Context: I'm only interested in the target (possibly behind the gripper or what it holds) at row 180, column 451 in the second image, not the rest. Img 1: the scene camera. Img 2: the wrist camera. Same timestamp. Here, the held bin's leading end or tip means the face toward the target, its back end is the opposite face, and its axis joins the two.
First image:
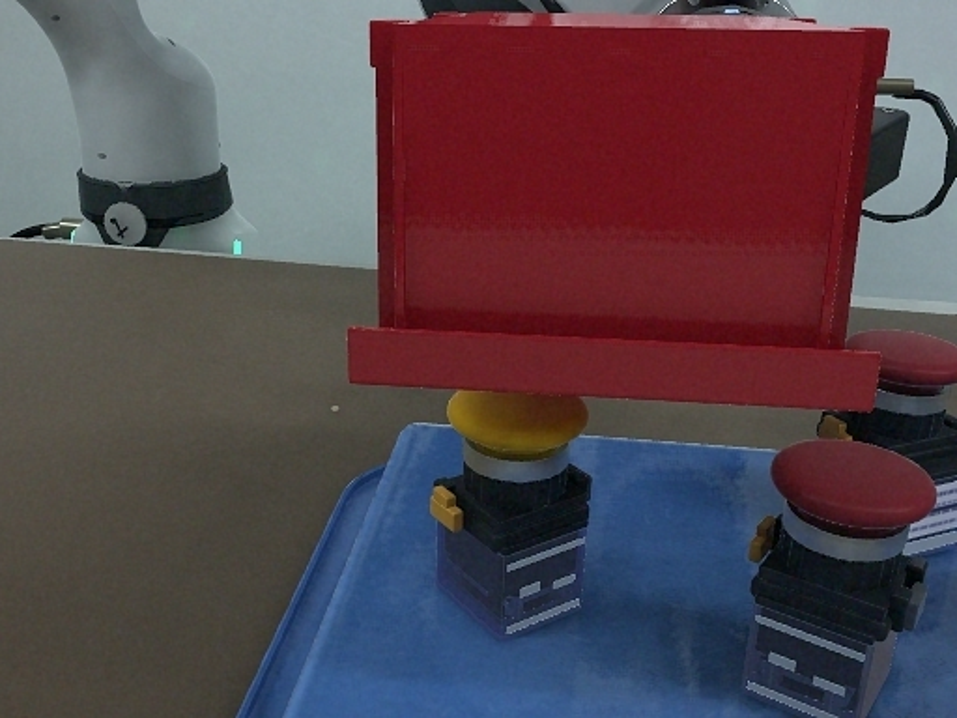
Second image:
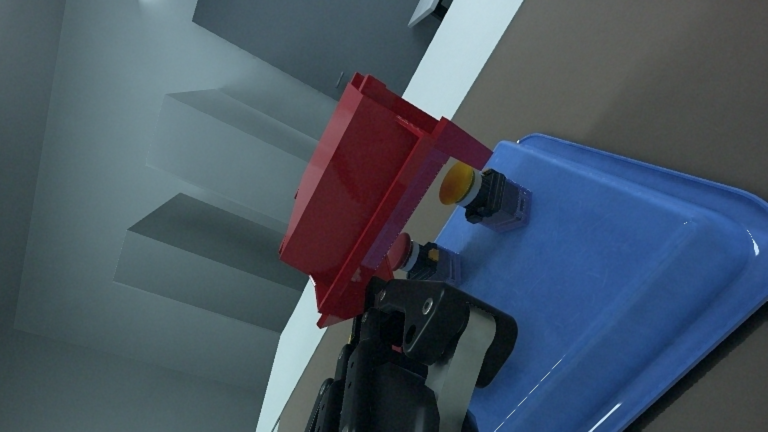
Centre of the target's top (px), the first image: x=518, y=399
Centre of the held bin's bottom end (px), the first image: x=606, y=306
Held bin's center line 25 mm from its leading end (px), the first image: x=611, y=216
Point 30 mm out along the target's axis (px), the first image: x=523, y=297
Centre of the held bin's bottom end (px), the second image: x=410, y=193
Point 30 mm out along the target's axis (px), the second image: x=419, y=163
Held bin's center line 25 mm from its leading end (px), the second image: x=383, y=179
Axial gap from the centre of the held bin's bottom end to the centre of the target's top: 27 mm
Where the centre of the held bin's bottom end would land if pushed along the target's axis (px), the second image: x=438, y=207
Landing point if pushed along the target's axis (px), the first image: x=599, y=394

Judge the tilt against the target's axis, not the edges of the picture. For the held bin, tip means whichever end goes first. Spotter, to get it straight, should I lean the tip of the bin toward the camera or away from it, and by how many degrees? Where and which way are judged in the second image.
Toward the camera, 3.0°

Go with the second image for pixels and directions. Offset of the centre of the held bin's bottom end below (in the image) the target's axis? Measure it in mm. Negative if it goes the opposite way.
+23

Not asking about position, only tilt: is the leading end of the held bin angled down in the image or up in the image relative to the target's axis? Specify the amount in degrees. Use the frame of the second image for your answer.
0.9° down

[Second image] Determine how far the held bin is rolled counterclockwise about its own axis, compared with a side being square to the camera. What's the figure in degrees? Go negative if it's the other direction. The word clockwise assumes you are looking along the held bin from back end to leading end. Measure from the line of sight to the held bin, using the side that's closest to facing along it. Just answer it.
-12.4
